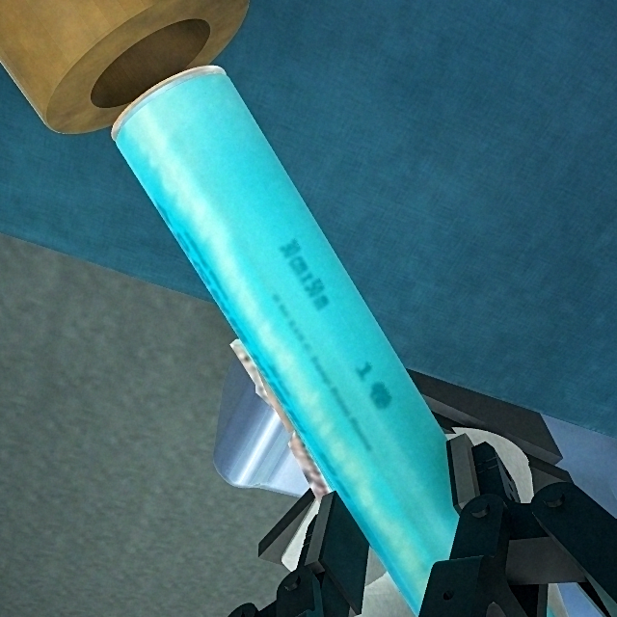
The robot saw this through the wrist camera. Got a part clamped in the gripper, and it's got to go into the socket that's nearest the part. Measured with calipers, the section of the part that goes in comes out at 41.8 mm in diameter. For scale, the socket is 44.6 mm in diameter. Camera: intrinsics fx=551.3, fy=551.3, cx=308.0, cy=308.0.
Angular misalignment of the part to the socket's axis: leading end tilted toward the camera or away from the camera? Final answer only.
away

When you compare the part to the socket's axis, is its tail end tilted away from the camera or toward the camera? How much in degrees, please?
4° toward

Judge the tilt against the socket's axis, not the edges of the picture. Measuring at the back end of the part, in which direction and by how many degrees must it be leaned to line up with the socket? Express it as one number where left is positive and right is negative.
-2°

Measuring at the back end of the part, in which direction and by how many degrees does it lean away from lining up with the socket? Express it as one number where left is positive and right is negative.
+2°
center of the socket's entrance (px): (152, 66)
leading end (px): (167, 102)
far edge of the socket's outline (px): (163, 84)
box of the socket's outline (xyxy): [90, 18, 210, 108]
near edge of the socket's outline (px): (136, 42)
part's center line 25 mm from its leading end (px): (209, 170)
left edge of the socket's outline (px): (94, 105)
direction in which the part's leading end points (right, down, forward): [-0.52, -0.85, -0.10]
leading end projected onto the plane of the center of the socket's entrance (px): (144, 68)
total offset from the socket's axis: 3 mm
